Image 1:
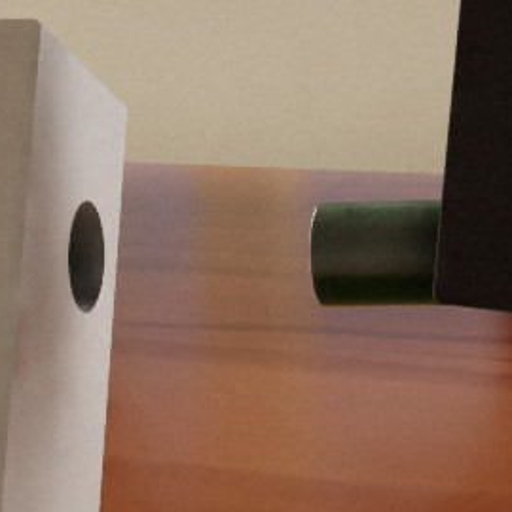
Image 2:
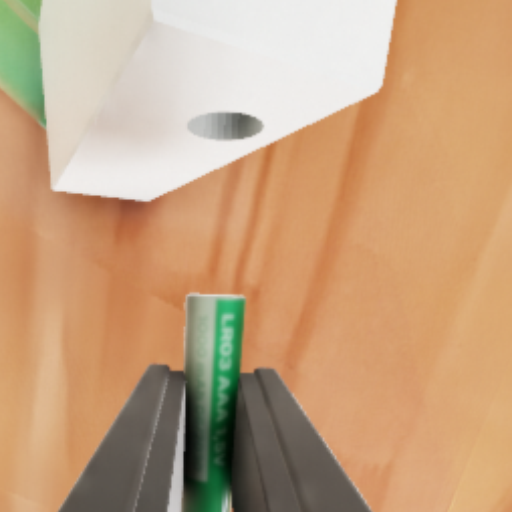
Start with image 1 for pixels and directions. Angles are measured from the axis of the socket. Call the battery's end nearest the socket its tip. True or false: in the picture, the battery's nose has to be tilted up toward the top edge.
True

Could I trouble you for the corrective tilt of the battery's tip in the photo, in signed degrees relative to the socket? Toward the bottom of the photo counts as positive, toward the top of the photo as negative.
-2°

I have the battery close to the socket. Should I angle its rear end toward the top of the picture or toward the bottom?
Bottom
